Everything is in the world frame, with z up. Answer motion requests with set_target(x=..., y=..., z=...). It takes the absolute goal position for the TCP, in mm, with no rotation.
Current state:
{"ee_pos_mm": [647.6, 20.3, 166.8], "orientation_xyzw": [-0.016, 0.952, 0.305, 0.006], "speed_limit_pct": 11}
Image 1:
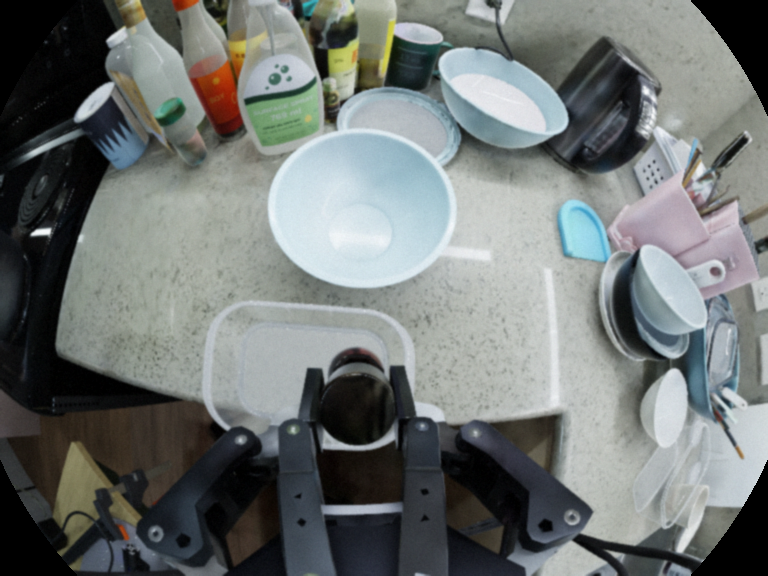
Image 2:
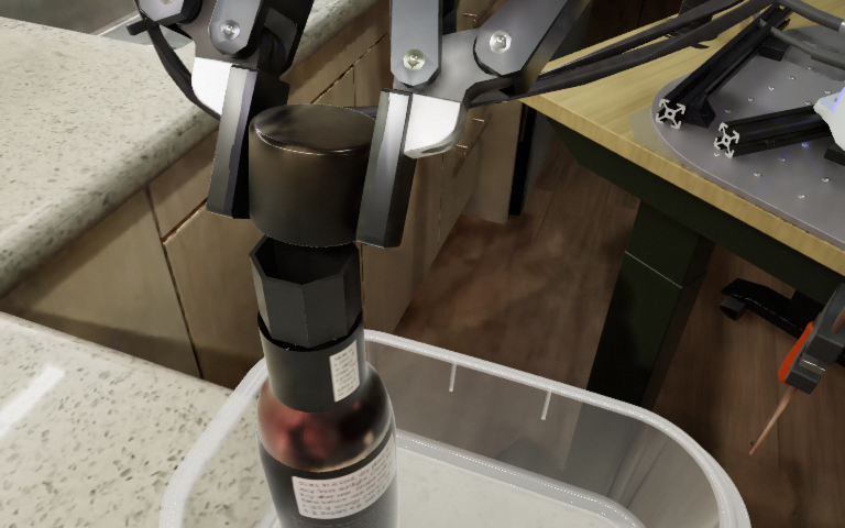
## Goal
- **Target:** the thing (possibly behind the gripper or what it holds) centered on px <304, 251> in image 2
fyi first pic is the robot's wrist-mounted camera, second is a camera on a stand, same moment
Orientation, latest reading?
[-0.016, 0.952, 0.305, 0.006]

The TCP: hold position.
set_target(x=647.6, y=20.3, z=166.8)

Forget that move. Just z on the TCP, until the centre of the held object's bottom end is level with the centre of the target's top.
set_target(x=647.6, y=20.3, z=160.0)
